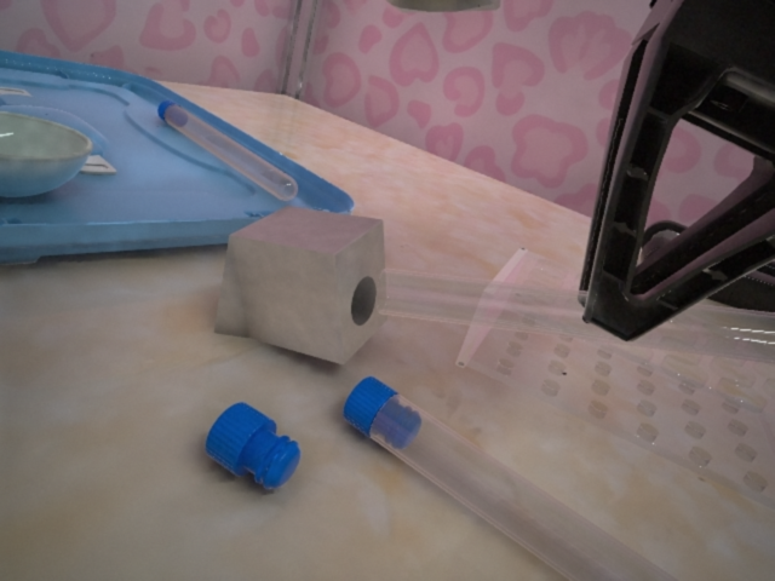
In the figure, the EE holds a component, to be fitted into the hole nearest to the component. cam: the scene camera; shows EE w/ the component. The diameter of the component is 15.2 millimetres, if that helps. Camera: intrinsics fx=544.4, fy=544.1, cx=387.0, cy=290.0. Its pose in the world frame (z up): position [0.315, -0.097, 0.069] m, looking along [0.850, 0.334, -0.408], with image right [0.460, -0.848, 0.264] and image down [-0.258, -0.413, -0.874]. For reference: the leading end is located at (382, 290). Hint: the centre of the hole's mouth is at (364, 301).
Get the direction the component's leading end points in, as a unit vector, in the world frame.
[-0.21, 0.94, -0.25]
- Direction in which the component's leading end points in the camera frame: [-0.96, -0.12, 0.24]
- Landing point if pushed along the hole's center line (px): (367, 287)

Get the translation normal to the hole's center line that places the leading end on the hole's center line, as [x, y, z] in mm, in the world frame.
[-1.8, -1.0, -4.1]
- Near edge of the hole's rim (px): (352, 298)

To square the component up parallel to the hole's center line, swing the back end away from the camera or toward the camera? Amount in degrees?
11° toward
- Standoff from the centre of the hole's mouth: 5.8 mm
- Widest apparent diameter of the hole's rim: 50 px
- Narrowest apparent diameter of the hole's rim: 23 px

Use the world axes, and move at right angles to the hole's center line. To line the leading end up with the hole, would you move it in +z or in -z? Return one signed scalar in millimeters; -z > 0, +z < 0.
4.1

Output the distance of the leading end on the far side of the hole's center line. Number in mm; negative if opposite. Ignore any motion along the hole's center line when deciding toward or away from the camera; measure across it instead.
0.2
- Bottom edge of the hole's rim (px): (358, 325)
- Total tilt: 12°
